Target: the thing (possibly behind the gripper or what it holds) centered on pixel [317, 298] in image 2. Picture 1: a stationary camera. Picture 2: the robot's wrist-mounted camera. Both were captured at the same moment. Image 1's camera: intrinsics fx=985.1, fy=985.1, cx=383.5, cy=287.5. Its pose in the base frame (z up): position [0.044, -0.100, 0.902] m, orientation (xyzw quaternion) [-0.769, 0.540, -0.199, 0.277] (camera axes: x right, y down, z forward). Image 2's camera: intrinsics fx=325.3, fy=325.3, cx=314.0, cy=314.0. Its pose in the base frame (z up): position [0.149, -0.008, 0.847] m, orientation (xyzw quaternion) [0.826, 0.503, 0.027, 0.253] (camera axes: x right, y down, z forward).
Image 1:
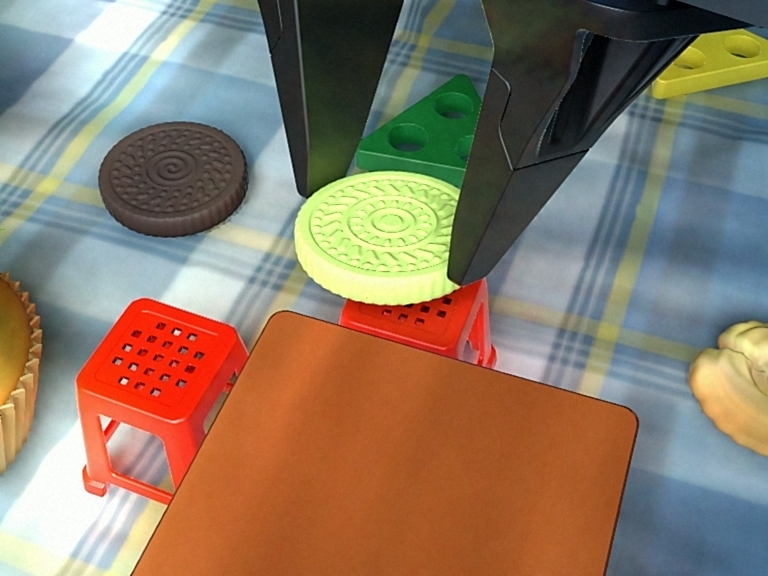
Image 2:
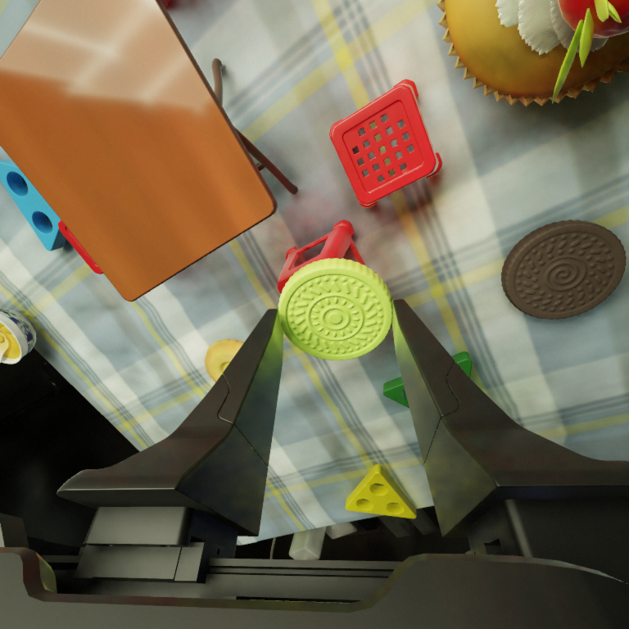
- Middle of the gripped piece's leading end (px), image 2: [335, 308]
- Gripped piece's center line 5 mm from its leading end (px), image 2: [335, 315]
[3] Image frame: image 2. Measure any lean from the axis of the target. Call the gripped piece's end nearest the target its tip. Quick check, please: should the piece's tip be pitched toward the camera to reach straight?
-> No
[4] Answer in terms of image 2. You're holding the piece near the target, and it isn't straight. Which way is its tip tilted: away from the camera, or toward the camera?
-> toward
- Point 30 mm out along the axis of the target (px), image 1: [418, 199]
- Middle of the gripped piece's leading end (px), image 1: [390, 246]
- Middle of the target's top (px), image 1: [414, 290]
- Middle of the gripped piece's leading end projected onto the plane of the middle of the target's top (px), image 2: [338, 300]
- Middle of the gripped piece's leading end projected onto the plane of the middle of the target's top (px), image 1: [390, 267]
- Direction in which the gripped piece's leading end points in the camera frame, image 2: [0.06, -0.58, 0.82]
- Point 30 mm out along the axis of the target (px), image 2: [299, 333]
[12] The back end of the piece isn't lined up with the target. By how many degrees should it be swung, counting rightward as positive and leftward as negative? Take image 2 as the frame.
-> -10.8°
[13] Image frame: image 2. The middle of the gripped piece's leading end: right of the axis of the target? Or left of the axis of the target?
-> Right
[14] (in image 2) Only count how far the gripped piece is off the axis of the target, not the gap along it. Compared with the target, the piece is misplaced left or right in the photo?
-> Right
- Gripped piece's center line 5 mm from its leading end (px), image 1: [391, 229]
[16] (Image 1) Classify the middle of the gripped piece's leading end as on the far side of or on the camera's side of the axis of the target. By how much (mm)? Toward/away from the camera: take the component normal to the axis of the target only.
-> Far side, 7 mm
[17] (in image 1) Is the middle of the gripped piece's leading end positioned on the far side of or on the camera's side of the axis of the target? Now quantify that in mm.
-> Far side, 7 mm
